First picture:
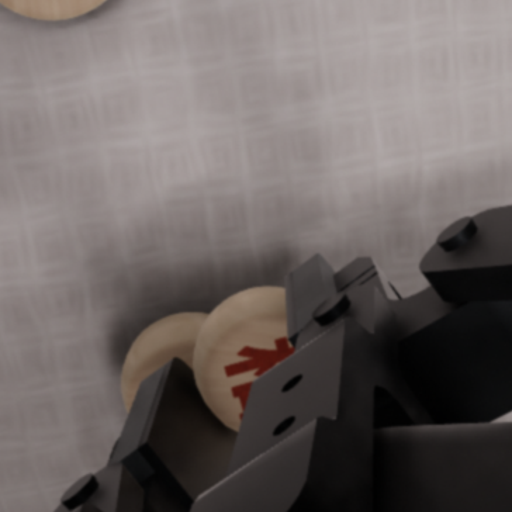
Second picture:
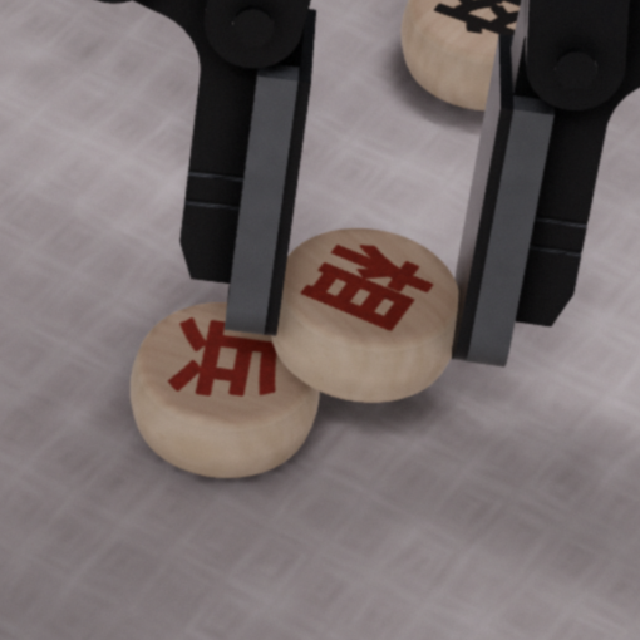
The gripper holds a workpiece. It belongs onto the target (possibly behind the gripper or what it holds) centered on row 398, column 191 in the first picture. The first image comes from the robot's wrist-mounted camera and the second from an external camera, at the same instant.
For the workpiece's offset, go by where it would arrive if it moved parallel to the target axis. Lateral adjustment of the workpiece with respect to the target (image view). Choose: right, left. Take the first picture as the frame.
Left

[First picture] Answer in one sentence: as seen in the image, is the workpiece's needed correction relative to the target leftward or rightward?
Its needed correction is leftward.

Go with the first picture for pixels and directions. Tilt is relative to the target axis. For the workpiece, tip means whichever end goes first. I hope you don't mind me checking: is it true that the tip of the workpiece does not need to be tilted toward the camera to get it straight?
No

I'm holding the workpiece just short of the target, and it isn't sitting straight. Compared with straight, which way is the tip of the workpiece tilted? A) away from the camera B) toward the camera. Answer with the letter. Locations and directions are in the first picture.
A

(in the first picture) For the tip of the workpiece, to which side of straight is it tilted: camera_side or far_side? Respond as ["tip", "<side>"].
["tip", "far_side"]

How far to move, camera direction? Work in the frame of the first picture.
10 mm away from the camera.

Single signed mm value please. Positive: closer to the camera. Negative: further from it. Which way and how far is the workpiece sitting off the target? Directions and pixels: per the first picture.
10

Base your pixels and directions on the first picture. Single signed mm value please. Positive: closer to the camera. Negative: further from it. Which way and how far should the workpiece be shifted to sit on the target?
-10
